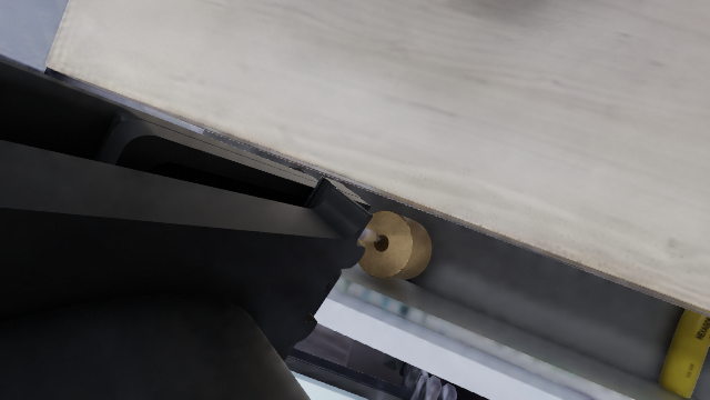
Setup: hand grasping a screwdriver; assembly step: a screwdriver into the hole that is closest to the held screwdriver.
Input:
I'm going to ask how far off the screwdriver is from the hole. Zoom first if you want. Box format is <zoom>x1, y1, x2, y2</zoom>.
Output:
<zoom>310, 210, 430, 330</zoom>
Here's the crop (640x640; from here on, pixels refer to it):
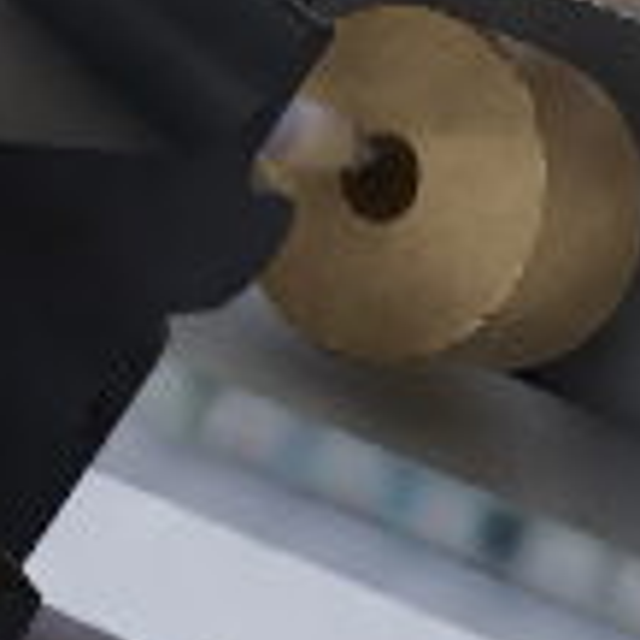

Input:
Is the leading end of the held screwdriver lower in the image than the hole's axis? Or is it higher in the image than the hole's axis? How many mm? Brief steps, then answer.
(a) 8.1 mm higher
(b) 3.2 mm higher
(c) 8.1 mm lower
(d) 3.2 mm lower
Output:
Leading end at (372, 153), hole at (380, 177)
Gap along the axis ≈ 0.4 mm
Pushed straight in, it lands at (374, 154)
Its miss has a component of 21.2 px toward the top of the picture
Scale that way ≈ 6.55 px/mm
Offset = 21.2 / 6.55 = 3.2 mm
So: b

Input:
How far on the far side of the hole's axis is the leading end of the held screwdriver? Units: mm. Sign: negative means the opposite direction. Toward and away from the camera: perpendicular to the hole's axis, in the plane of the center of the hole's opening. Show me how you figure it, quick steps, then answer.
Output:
Leading end at (372, 153), hole at (380, 177)
Gap along the axis ≈ 0.4 mm
Pushed straight in, it lands at (374, 154)
Its miss has a component of 11.1 px further from the camera
Scale that way ≈ 5.5 px/mm
Offset = 11.1 / 5.5 = 2.0 mm
So: 2.0

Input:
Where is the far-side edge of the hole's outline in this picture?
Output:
(343, 168)

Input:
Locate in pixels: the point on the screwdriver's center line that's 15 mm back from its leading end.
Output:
(320, 139)

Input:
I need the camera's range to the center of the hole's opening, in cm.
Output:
24.6 cm

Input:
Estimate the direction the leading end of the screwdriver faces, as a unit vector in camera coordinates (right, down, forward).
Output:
[0.58, 0.24, 0.78]

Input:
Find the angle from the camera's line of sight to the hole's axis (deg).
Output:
32

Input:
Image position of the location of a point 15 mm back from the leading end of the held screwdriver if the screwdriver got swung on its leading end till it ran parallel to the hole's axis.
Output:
(319, 140)

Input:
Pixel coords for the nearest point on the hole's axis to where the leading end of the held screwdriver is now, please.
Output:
(378, 177)
